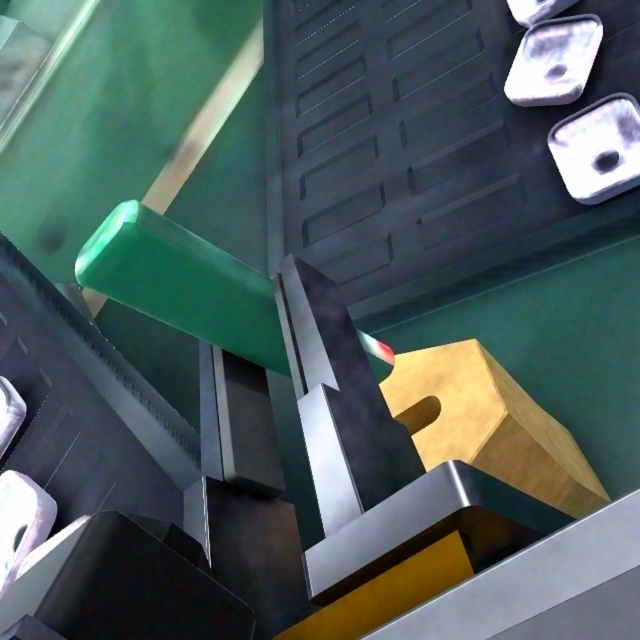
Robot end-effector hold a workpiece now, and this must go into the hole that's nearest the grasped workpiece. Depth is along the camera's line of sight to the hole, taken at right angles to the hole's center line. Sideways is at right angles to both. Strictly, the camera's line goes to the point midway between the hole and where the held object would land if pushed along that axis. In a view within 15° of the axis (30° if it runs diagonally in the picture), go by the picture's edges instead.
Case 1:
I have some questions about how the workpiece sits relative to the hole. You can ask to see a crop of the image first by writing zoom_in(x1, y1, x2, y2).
zoom_in(100, 150, 480, 530)
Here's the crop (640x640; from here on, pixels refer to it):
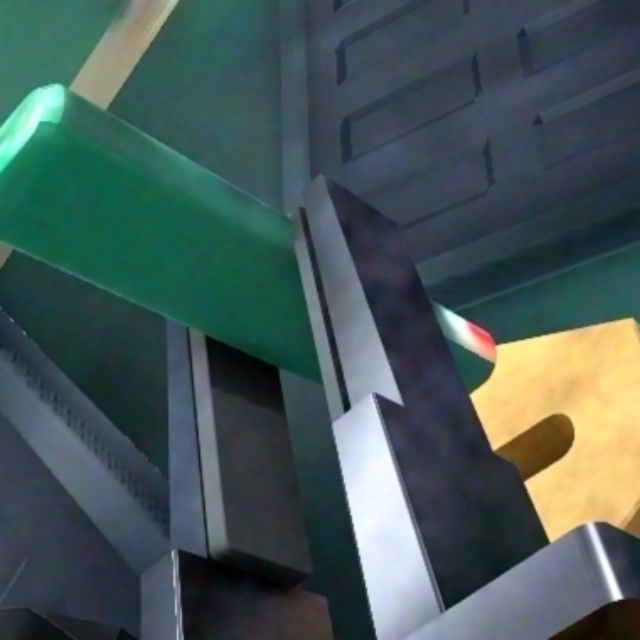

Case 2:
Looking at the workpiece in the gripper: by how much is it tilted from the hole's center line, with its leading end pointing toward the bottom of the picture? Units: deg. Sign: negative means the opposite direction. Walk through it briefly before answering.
Leading end at [452, 382]
50 mm back along its center line: [223, 264]
If it were straight, that would be at [237, 192]
The difference has a component of 61.9 px toward the bottom of the picture
At about 7.16 px/mm, that's 61.9 / 7.16 = 8.6 mm
Its rear end leans asin(8.6 / 50) = 10° that way, so its leading end points toward the top of the picture
Final answer: -10

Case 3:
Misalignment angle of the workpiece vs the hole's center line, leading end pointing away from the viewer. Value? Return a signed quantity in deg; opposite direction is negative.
12

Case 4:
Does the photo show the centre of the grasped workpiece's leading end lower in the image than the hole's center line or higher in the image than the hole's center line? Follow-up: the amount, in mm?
higher, 1.7 mm

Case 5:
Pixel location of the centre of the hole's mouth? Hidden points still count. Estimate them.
[523, 456]

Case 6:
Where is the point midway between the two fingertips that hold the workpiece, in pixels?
[281, 275]

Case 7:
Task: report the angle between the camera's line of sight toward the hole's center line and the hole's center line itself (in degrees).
50°

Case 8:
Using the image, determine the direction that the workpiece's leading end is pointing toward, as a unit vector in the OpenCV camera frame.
[0.67, 0.38, 0.64]

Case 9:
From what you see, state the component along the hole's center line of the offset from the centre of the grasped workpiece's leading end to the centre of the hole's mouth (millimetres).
21.7 mm

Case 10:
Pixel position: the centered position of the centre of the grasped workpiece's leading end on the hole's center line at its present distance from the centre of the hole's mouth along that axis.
[446, 390]

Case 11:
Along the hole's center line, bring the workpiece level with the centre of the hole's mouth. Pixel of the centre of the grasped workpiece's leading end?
[528, 449]

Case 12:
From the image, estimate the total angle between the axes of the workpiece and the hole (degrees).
16°
